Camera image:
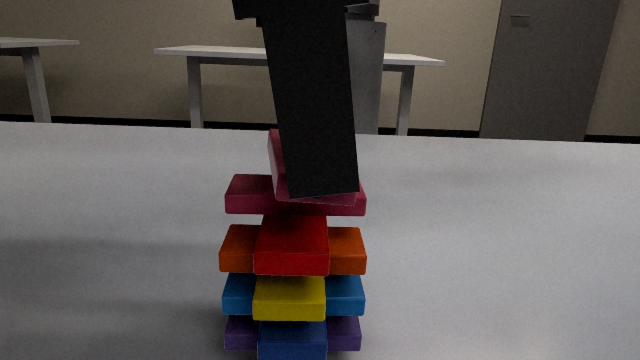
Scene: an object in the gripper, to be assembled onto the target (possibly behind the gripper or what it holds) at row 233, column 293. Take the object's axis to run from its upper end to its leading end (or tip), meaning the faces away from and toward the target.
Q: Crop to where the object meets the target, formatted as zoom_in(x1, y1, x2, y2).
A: zoom_in(180, 110, 370, 300)
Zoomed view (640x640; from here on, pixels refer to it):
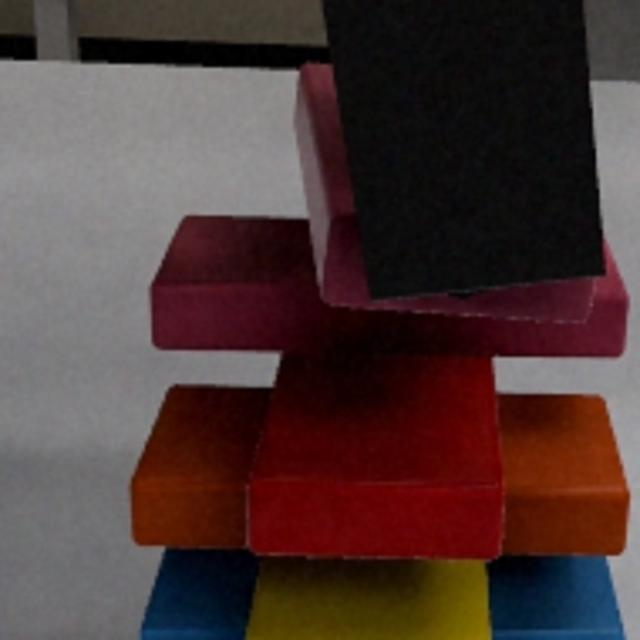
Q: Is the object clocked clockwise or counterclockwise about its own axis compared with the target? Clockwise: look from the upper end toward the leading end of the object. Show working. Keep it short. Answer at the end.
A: Across its leading end, its midline runs from x=303, y=202 to x=530, y=222
Matched to the target, that would run from x=303, y=196 to x=532, y=228
So it's rolled about 9° counterclockwise
Answer: Counterclockwise
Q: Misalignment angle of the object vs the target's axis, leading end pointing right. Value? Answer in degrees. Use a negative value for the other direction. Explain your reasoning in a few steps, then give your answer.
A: Leading end at x=418, y=212
10 mm back along its center line: x=435, y=99
If it were straight, that would be at x=422, y=97
The difference has a component of 13.2 px right
At about 12.12 px/mm, that's 13.2 / 12.12 = 1.1 mm
Its upper end leans asin(1.1 / 10) = 6° that way, so its leading end points left
Answer: -6
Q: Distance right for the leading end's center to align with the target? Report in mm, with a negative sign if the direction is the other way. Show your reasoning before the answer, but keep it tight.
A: Leading end at x=418, y=212, target at x=381, y=416
Gap along the axis ≈ 15.1 mm
Pushed straight on, it lands at x=413, y=374
Its miss has a component of 30.7 px right
Scale that way ≈ 11.67 px/mm
Offset = 30.7 / 11.67 = 2.6 mm
Answer: -2.6
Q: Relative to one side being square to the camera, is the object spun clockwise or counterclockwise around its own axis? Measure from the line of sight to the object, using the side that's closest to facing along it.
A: Counterclockwise
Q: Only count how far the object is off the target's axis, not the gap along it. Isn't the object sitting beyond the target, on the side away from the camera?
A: Yes
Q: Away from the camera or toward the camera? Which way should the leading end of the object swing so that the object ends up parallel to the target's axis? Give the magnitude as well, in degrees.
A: Toward, 1 degree
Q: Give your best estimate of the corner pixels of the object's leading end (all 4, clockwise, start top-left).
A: x=291, y=126, x=486, y=145, x=590, y=328, x=319, y=309
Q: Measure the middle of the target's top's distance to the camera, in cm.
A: 11.6 cm
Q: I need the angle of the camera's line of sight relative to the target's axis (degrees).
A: 63 degrees
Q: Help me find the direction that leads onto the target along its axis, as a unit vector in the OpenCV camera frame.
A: [-0.04, 0.94, 0.33]
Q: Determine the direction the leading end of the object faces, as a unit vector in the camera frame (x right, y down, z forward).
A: [-0.15, 0.93, 0.34]
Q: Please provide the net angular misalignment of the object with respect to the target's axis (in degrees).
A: 6 degrees
